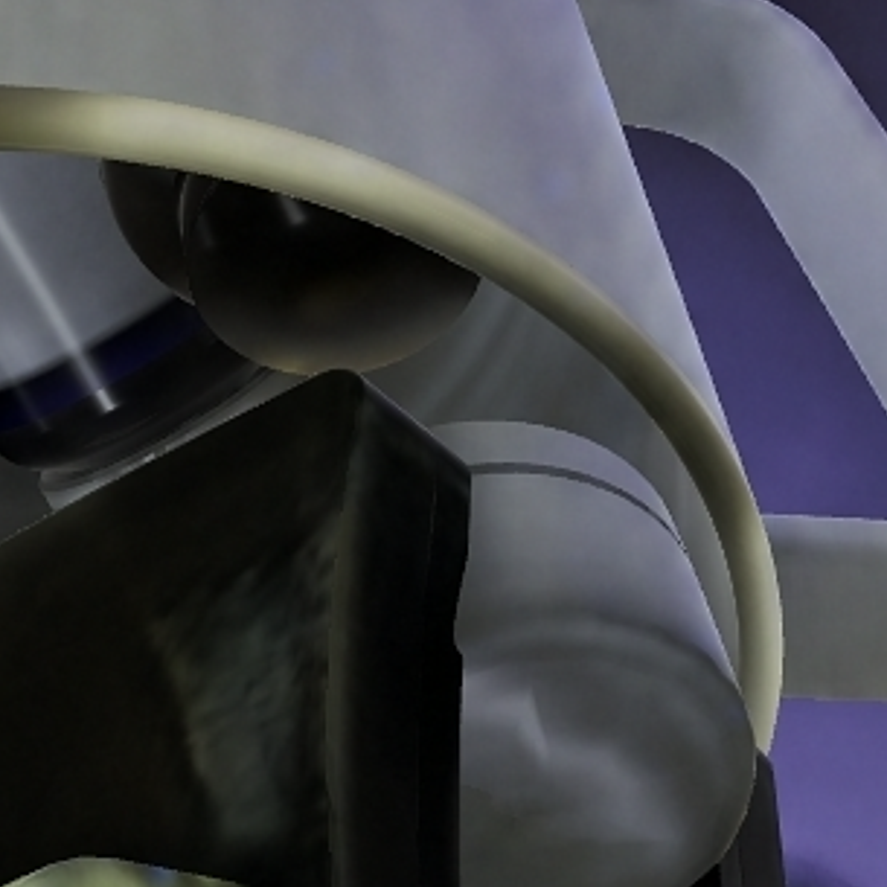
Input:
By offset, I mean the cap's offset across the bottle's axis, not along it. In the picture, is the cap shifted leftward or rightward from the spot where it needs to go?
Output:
It's shifted rightward.
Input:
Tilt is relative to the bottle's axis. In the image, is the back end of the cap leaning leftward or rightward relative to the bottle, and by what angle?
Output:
Rightward, 3.4°
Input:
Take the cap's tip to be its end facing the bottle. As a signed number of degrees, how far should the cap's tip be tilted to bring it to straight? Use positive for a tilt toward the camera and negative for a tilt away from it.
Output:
+3.1°
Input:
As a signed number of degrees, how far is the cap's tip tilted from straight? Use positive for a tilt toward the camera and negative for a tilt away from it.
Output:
-3.1°
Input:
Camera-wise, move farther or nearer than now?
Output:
Farther
